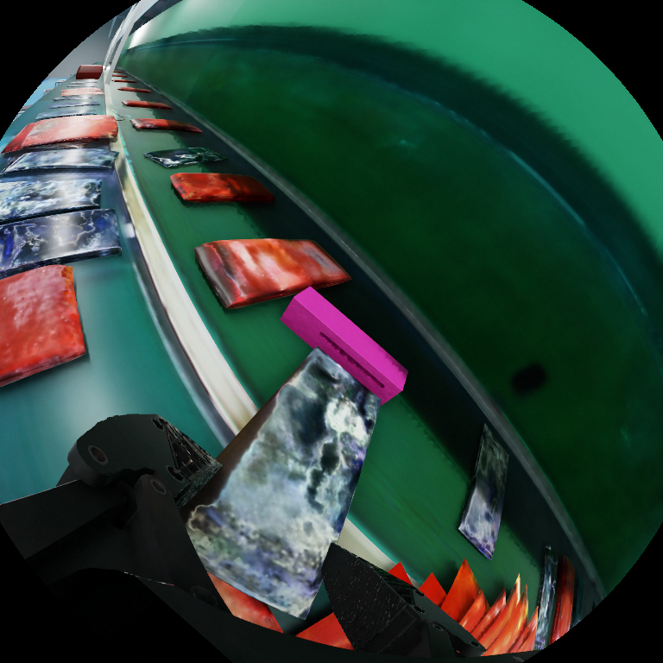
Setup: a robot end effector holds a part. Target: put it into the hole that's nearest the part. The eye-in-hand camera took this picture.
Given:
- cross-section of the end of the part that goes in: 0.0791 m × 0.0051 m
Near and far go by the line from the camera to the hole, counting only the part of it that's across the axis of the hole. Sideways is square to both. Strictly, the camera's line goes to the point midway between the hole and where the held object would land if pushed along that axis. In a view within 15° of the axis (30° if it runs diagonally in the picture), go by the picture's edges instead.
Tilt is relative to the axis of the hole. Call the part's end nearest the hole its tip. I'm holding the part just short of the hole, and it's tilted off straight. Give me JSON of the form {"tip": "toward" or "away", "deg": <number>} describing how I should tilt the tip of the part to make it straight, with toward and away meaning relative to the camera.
{"tip": "toward", "deg": 9}

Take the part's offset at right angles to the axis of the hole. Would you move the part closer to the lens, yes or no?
Yes

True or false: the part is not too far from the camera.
False

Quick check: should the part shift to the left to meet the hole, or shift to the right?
It should shift to the left.

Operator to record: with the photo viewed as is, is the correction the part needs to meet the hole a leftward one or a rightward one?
Leftward

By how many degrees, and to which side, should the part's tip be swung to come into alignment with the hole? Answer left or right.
2 degrees, right

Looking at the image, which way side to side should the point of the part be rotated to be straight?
Right
